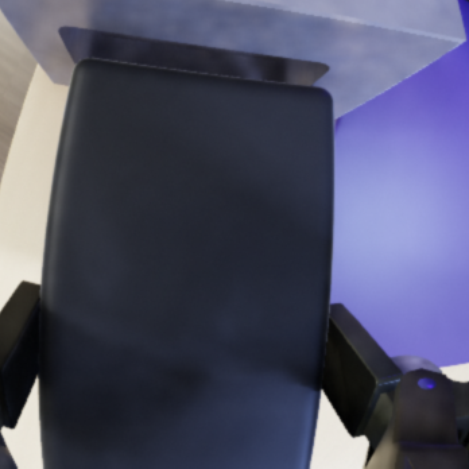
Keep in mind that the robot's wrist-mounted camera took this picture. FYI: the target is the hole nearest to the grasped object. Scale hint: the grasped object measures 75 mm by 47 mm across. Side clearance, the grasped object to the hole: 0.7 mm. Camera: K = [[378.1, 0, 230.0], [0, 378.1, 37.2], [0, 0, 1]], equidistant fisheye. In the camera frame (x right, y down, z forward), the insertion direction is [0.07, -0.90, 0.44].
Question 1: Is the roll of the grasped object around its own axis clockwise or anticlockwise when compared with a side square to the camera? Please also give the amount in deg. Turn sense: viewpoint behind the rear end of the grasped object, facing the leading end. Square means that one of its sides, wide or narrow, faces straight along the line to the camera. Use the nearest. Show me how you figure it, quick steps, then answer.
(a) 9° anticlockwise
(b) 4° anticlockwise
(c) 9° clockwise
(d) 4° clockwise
Across its leading end, its midline runs from (91, 78) to (305, 105)
Square to the camera, that would run from (93, 81) to (308, 103)
So it's rolled about 4° clockwise
Answer: d
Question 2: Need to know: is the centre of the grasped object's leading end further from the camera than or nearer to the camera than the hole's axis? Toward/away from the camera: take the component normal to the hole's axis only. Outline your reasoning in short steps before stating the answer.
Leading end at (200, 93), hole at (189, 76)
Gap along the axis ≈ 3.6 mm
Pushed straight in, it lands at (201, 83)
Its miss has a component of 5.8 px further from the camera
Scale that way ≈ 1.02 px/mm
Offset = 5.8 / 1.02 = 5.7 mm
Answer: Further
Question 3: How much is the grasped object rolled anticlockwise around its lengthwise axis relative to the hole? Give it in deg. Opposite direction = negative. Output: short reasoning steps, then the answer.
Across its leading end, its midline runs from (91, 78) to (305, 105)
Matched to the hole, that would run from (91, 78) to (305, 105)
So it's rolled about 0°
Answer: 0
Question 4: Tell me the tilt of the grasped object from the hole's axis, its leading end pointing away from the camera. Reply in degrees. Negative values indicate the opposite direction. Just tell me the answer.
0
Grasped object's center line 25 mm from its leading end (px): (193, 170)
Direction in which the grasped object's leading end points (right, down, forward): [0.06, -0.89, 0.44]
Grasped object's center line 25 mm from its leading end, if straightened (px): (192, 170)
